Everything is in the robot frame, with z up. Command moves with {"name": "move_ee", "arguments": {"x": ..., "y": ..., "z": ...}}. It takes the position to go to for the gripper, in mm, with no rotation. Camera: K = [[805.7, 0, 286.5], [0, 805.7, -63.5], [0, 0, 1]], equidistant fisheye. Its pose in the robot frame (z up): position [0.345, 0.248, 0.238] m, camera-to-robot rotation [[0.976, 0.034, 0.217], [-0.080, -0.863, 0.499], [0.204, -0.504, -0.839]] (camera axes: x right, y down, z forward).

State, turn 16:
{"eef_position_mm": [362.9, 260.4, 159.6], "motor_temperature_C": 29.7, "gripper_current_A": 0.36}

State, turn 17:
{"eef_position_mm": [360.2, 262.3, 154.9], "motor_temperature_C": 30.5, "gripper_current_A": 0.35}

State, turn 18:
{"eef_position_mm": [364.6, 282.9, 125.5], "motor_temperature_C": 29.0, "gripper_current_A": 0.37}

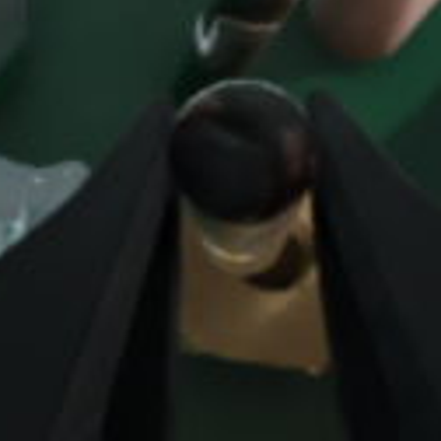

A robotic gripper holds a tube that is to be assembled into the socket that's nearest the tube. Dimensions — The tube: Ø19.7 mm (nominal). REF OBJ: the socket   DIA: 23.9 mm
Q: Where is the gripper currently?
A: [364.6, 282.9, 125.5]
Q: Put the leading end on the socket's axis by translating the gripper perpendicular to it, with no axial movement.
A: {"name": "move_ee", "arguments": {"x": 376.4, "y": 282.3, "z": 125.5}}
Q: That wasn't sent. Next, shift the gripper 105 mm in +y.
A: {"name": "move_ee", "arguments": {"x": 364.6, "y": 387.9, "z": 125.5}}
